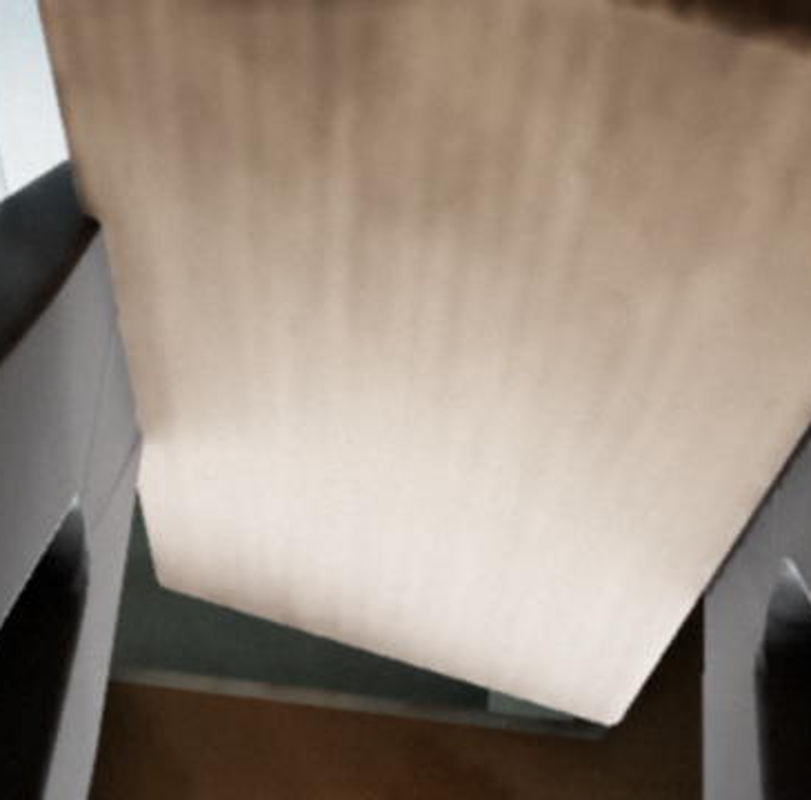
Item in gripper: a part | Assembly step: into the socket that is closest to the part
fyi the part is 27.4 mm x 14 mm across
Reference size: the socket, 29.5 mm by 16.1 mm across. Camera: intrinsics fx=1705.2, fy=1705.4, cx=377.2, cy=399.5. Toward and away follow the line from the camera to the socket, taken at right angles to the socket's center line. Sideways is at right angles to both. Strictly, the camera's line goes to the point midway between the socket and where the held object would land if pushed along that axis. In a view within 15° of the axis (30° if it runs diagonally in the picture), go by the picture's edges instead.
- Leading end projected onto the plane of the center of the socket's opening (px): (405, 573)
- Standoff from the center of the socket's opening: 4.6 mm

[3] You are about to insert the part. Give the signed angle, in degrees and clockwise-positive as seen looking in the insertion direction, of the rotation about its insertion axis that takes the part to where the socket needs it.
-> -12°

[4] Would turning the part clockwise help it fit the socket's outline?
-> No.
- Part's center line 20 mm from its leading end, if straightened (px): (487, 410)
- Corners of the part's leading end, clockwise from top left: (234, 379), (672, 510), (617, 731), (153, 587)

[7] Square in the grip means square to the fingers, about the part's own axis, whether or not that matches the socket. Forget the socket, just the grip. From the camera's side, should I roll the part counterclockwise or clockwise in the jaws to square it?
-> counterclockwise

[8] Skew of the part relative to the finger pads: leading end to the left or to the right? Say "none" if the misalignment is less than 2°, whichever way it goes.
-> none
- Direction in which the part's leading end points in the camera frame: [-0.04, 0.44, 0.90]
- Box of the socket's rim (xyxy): [80, 406, 589, 722]

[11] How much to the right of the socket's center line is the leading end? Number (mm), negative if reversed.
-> +3.5

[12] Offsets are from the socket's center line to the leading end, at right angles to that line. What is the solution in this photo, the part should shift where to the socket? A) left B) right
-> A
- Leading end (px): (417, 548)
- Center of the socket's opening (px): (347, 561)
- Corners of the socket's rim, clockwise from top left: (122, 406), (589, 471), (579, 722), (80, 660)
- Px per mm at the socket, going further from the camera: 15.6

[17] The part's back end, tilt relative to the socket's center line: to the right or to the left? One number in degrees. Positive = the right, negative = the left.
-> -6
